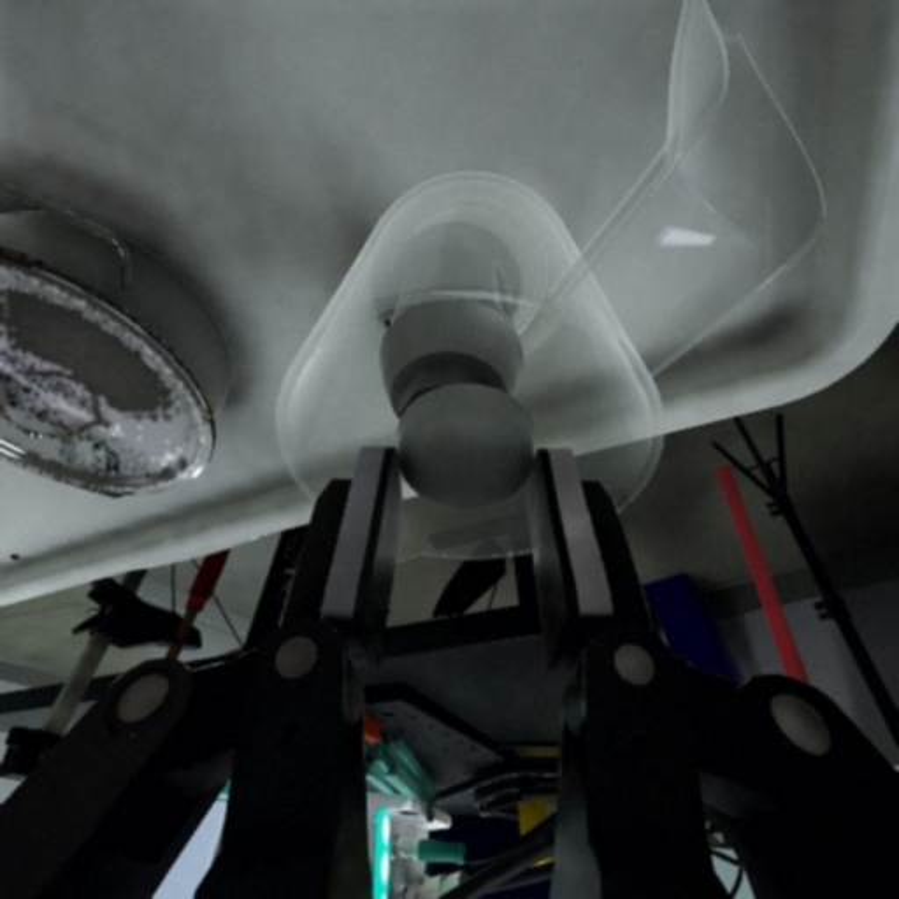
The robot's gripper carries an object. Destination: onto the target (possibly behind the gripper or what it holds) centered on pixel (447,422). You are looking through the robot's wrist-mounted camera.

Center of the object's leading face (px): [465, 438]
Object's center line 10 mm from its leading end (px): [465, 473]
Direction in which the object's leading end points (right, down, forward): [0.03, -0.71, 0.71]
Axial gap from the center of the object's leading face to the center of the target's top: 11 mm
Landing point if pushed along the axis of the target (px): [466, 406]
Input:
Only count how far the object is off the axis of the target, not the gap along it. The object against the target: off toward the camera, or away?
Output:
toward the camera
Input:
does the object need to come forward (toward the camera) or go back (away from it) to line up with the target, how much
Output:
back, 5 mm
